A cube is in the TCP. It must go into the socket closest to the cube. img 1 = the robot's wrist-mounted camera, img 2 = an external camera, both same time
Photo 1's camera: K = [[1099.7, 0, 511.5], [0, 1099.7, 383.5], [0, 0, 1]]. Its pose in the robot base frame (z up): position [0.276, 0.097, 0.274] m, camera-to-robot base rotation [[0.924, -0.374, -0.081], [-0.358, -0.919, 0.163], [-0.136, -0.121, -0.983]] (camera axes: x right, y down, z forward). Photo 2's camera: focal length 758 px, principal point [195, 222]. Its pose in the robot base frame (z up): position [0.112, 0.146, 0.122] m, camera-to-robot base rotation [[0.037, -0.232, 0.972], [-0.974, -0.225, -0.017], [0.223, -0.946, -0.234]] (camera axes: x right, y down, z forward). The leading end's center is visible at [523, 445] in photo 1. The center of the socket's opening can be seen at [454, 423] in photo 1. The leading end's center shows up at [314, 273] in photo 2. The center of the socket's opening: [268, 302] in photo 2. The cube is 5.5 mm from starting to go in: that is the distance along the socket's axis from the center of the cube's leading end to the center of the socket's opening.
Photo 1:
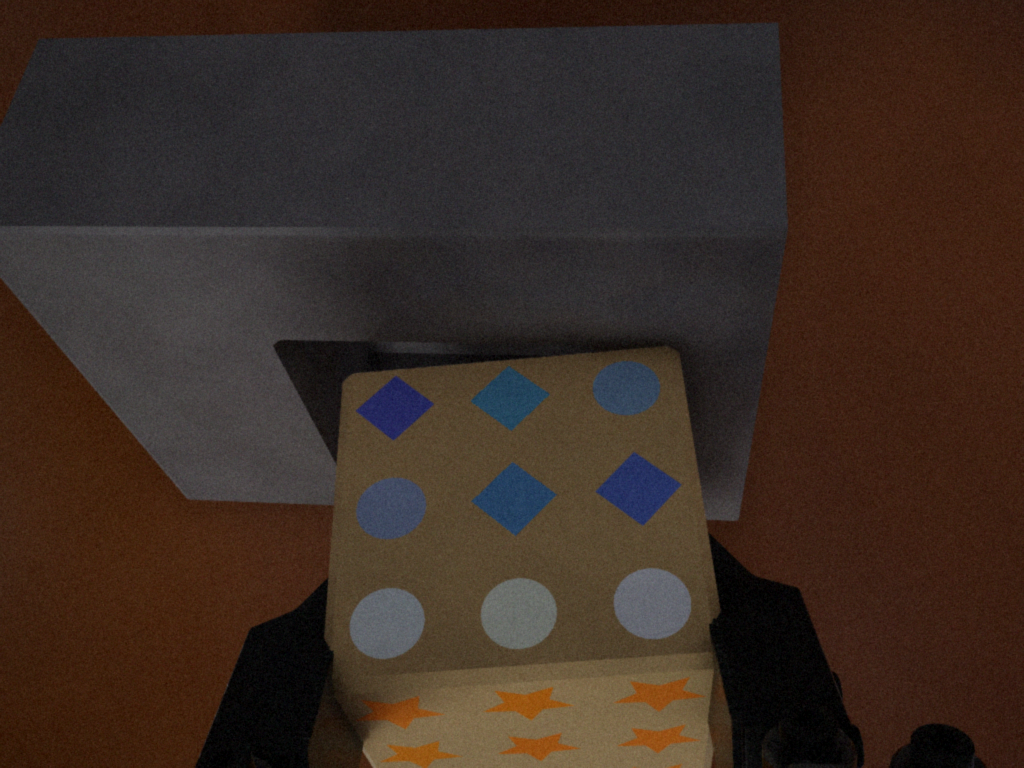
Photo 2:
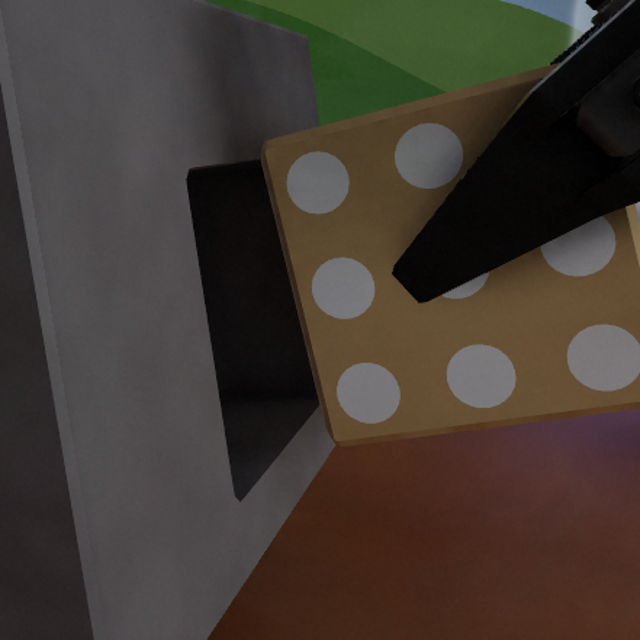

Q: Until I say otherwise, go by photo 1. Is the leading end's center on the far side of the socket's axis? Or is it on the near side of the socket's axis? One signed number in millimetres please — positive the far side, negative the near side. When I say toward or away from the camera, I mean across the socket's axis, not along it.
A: -5.0
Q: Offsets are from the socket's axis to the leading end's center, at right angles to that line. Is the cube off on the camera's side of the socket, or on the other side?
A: the camera's side
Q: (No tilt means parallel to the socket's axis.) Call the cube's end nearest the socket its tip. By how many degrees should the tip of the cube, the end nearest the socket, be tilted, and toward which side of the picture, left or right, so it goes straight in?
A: 7° to the right
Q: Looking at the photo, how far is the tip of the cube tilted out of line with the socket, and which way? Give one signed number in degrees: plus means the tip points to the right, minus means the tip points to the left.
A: -7°
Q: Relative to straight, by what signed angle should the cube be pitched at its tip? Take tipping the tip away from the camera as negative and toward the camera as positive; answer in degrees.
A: +7°
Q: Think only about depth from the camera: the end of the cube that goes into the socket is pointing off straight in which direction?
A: Away from the camera
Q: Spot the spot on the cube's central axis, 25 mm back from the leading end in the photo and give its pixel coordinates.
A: [529, 573]
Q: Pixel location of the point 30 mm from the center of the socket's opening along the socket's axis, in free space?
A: [434, 579]
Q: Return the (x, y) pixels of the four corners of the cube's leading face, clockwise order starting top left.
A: [341, 367], [677, 337], [671, 508], [401, 530]
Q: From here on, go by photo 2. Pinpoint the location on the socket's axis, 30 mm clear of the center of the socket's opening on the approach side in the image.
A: [433, 291]
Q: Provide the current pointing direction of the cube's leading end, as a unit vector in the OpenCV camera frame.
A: [-0.92, 0.22, 0.31]
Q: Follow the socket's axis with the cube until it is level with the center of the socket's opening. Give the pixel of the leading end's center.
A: [288, 275]
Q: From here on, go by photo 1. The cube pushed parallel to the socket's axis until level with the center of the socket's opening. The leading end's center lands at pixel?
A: [525, 417]
